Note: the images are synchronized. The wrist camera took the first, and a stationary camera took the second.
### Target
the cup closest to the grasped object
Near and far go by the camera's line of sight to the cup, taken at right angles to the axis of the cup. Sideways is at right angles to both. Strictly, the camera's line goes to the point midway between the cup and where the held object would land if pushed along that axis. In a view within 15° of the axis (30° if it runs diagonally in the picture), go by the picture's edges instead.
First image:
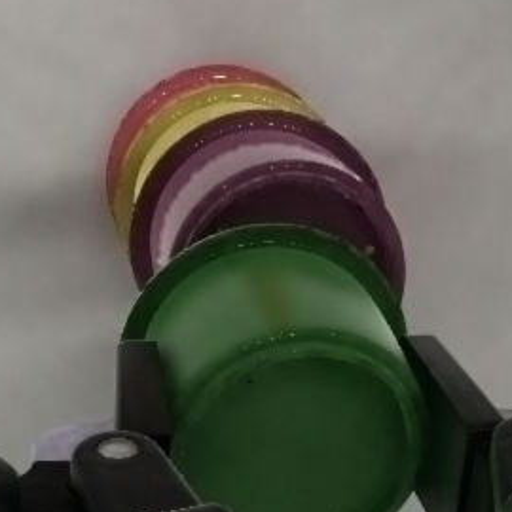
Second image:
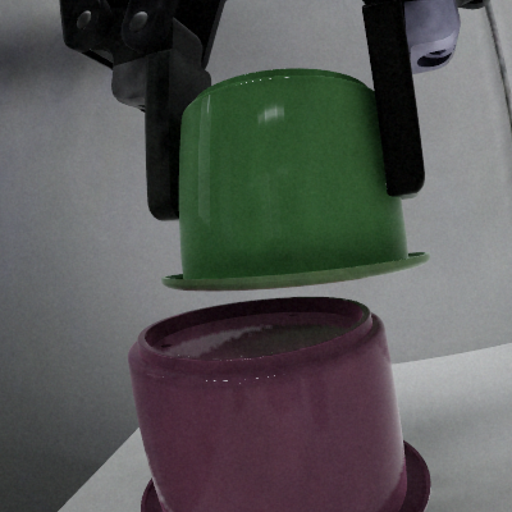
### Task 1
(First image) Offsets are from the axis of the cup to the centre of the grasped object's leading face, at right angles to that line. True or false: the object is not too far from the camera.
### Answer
False

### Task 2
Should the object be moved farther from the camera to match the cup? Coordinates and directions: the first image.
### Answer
No

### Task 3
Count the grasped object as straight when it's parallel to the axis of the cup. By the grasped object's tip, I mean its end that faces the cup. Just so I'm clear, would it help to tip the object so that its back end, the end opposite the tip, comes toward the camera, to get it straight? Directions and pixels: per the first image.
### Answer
Yes

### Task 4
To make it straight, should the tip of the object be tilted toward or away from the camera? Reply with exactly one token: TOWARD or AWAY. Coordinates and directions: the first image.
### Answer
AWAY

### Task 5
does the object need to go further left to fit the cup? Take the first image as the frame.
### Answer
no

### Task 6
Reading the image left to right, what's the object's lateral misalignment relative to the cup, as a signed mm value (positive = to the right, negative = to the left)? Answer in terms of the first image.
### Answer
-11 mm
